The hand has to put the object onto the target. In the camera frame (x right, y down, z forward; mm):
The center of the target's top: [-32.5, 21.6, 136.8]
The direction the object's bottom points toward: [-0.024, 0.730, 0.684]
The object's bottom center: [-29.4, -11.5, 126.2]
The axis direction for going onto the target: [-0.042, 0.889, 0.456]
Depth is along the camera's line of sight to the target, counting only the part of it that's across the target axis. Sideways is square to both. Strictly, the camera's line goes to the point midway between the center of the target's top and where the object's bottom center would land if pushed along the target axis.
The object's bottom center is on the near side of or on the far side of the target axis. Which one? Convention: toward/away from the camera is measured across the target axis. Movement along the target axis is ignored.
Far side

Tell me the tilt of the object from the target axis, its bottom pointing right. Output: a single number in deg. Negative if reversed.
5

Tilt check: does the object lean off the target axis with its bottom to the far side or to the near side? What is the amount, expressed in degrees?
Far side, 15°

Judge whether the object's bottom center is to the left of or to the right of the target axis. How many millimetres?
Right, 3.1 mm
